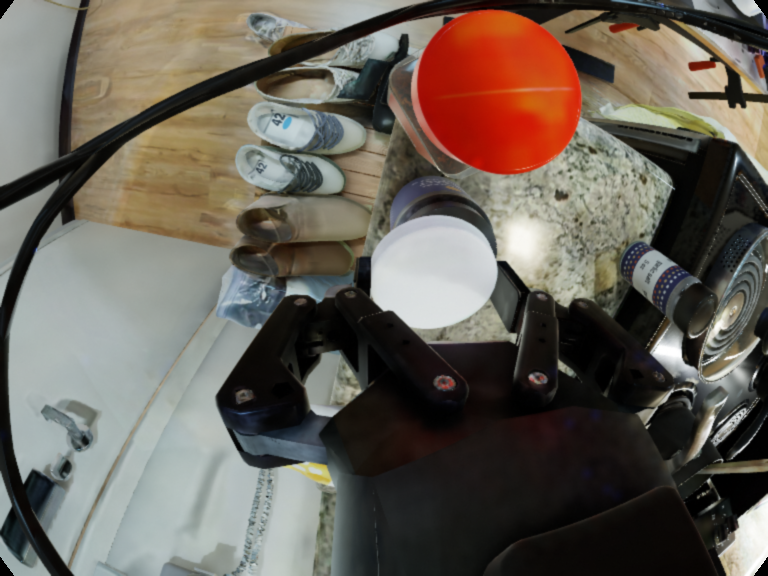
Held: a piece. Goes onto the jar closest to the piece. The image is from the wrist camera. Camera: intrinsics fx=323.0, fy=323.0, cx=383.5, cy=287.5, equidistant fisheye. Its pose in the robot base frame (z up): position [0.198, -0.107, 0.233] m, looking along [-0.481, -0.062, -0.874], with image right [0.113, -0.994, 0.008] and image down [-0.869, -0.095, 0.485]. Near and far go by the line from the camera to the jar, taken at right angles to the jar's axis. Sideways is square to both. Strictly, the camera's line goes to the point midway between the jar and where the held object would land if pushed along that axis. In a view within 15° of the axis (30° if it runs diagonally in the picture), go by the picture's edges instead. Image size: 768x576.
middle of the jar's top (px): x=449, y=256
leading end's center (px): x=432, y=271
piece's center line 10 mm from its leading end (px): x=434, y=283
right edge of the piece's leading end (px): x=492, y=250
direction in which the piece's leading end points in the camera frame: [-0.01, -0.66, 0.75]
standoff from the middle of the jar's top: 14 mm
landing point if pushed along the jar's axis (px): x=428, y=259
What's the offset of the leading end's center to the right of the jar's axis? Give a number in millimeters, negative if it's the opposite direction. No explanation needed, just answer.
-11
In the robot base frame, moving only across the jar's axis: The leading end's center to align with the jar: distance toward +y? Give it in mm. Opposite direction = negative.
-11
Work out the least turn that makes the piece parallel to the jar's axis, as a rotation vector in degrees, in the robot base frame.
[-2, 12, 0]
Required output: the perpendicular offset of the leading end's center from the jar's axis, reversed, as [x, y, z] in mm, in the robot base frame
[3.2, -11.3, 0.0]
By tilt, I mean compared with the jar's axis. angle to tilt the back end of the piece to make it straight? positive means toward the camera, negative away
+11°
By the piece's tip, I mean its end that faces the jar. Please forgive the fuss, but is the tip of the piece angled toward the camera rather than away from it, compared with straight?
Yes
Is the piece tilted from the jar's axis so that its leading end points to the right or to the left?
right
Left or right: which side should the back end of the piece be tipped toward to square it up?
Right
